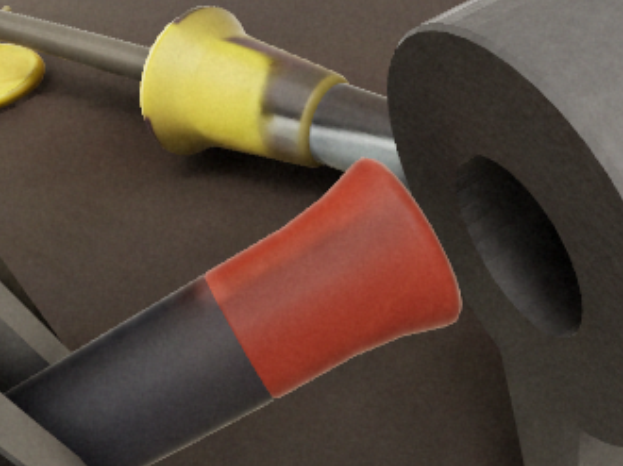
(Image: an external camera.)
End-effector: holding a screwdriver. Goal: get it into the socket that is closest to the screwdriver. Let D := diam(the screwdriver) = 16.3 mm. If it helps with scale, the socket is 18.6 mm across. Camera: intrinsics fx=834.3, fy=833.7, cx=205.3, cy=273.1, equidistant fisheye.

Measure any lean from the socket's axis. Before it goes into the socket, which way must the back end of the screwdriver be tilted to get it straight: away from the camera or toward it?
The back end must be tilted 5.2° toward the camera.
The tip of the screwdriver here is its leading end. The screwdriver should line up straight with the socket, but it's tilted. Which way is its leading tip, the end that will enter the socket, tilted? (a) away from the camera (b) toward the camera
b
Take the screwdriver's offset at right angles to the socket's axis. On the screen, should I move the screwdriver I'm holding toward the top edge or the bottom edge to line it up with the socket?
bottom
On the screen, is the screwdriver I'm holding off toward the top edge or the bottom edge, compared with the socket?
top
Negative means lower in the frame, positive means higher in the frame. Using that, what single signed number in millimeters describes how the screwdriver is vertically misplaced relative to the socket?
+6 mm
